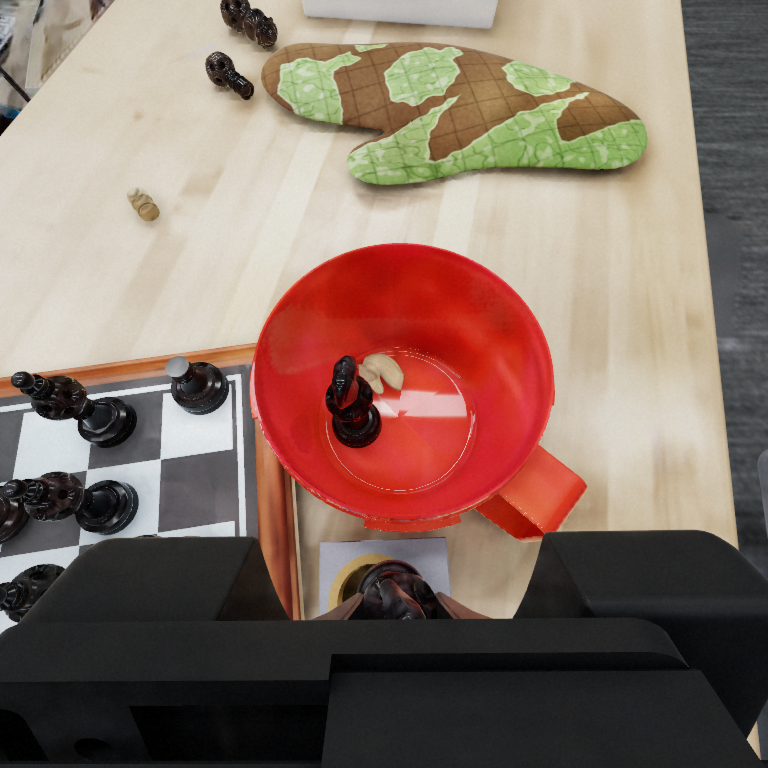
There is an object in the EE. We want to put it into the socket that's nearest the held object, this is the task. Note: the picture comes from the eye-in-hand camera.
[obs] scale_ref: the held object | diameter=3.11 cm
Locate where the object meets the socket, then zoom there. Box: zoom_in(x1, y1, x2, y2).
zoom_in(280, 490, 490, 700)
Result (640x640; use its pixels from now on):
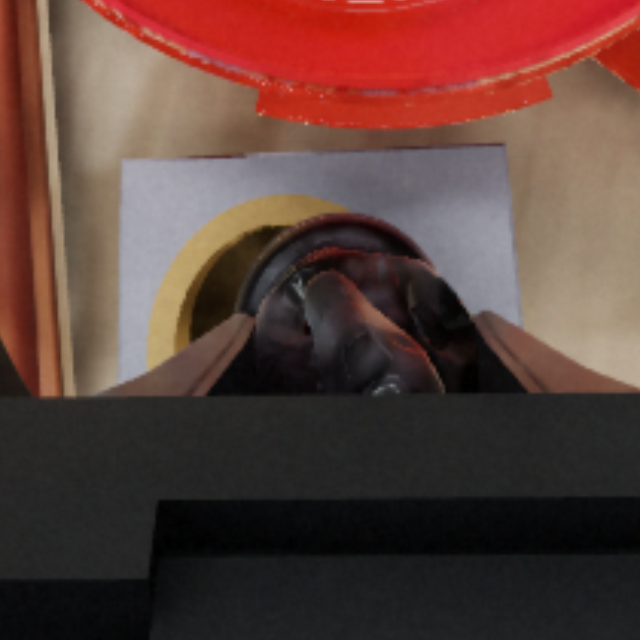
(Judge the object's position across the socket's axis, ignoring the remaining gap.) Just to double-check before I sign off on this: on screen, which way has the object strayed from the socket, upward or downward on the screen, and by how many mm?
Upward, 2 mm
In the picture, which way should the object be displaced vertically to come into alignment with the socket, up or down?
Down
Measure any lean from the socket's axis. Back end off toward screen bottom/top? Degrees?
Toward screen bottom, 2°
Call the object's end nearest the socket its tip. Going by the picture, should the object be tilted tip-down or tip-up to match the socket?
tip-down
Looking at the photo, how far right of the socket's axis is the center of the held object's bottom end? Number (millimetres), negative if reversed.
8
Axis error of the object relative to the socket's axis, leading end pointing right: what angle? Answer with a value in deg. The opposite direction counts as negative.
-1
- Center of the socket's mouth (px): (286,344)
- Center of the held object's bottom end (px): (343,332)
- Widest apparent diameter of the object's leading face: 248 px
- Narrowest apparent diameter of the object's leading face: 221 px
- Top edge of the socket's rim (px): (287,222)
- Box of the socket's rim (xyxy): [174, 222, 398, 474]
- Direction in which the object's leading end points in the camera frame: [-0.02, 0.37, 0.93]
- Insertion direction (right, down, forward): [0.00, 0.40, 0.92]
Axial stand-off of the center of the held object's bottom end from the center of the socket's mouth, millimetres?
Unclear when looking along the axis: probably 0 to 19 mm. A side view would settle it.
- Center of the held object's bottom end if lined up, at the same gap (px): (286,346)
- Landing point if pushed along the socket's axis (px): (342,330)
